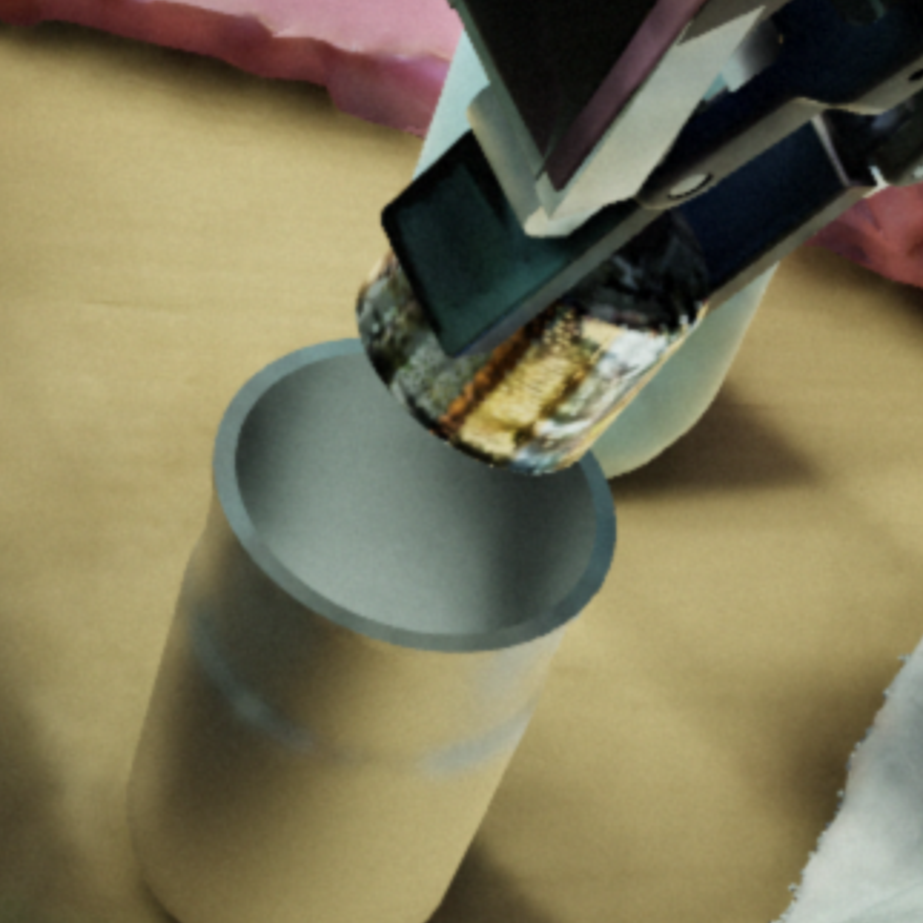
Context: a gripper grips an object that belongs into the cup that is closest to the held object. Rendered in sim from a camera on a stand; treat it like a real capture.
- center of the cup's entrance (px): (417, 489)
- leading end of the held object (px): (474, 364)
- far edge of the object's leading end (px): (499, 287)
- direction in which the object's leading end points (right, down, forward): [-0.52, 0.67, 0.53]
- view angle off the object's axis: 55°
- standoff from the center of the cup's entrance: 22.9 mm
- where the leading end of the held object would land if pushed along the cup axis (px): (431, 477)
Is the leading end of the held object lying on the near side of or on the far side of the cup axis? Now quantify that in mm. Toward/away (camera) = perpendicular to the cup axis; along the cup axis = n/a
far side, 3.0 mm
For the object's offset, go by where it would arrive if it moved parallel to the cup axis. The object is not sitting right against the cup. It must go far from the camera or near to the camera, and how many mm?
Near to the camera, by 3.0 mm.
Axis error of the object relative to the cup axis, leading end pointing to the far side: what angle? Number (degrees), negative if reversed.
-6
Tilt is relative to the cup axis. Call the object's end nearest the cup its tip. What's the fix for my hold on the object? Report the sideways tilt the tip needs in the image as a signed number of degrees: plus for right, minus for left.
15°
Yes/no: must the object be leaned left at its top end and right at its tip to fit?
yes
